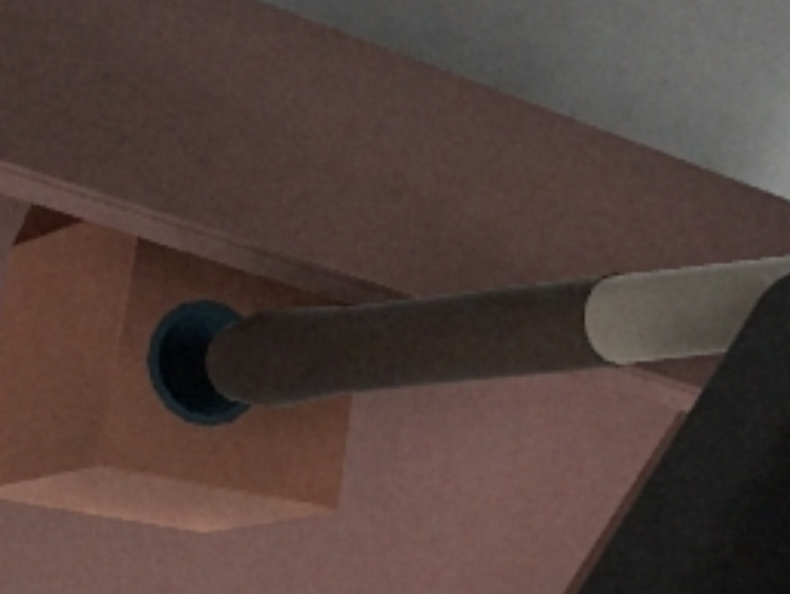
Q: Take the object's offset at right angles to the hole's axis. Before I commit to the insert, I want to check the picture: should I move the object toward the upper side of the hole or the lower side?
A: Move it toward the upper side in the picture.

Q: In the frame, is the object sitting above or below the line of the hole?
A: Below

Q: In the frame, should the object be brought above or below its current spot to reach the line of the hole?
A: Above

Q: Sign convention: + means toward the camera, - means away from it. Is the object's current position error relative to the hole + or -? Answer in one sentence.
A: The error is +.

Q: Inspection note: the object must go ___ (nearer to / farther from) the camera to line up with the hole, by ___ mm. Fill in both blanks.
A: Farther from, 2.9 mm

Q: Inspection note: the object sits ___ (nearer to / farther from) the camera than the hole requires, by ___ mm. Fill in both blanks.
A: Nearer to, 2.9 mm

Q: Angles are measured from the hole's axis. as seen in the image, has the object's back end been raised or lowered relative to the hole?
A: it's been lowered.
